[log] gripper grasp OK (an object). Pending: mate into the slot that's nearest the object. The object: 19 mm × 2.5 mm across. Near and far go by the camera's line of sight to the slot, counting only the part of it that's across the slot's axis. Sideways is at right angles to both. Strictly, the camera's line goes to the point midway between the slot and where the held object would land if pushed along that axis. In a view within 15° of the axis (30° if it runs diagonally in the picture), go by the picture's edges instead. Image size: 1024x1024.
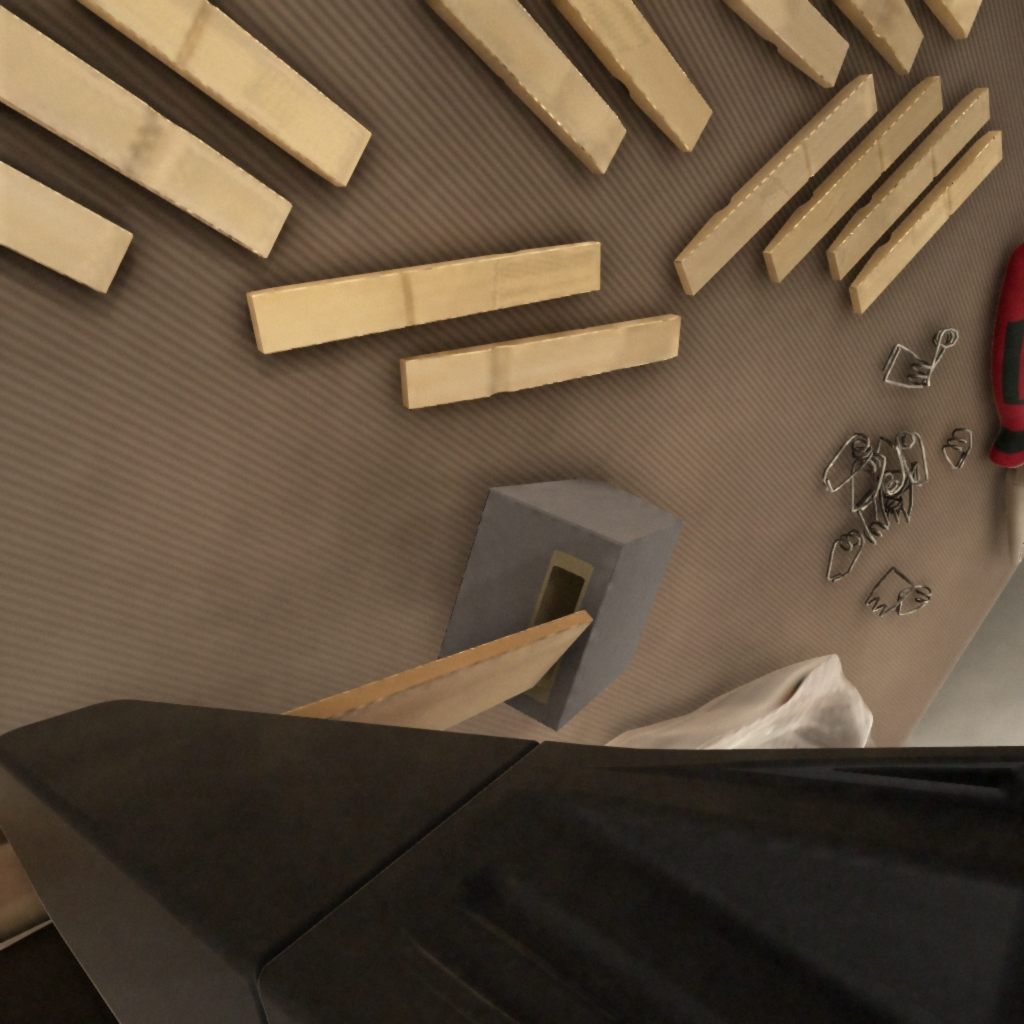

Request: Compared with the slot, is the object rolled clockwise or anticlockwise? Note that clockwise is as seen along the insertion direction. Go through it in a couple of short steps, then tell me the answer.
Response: Across its leading end, its midline runs from (553, 644) to (562, 654)
Matched to the slot, that would run from (552, 646) to (563, 652)
So it's rolled about 21° clockwise
=> Clockwise
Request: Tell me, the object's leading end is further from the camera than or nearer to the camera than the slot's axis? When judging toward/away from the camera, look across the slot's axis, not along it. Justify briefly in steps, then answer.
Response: Leading end at (557, 649), slot at (550, 627)
Gap along the axis ≈ 3.5 mm
Pushed straight in, it lands at (565, 644)
Its miss has a component of 4.1 px nearer to the camera
Scale that way ≈ 4.8 px/mm
Offset = 4.1 / 4.8 = 0.9 mm
=> Nearer
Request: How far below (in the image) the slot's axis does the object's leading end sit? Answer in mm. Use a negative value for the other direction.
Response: 4.1
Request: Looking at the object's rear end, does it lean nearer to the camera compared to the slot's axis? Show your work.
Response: If it were straight, the object would be seen about 27° from end-on
It's seen about 31° from end-on
Its rear end leans 31 - 27 = 4° further from the camera, so its leading end points nearer to the camera
=> No
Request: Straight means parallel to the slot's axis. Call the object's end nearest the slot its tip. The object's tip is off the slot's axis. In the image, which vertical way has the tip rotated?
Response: Down
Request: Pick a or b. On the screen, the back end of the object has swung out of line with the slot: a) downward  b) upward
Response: b
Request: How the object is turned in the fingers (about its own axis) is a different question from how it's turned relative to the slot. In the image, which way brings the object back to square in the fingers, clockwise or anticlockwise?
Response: anticlockwise
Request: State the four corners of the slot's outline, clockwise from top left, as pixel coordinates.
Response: (553, 564), (585, 578), (546, 690), (516, 674)
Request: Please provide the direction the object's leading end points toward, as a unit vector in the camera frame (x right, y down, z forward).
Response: [0.53, -0.04, 0.84]
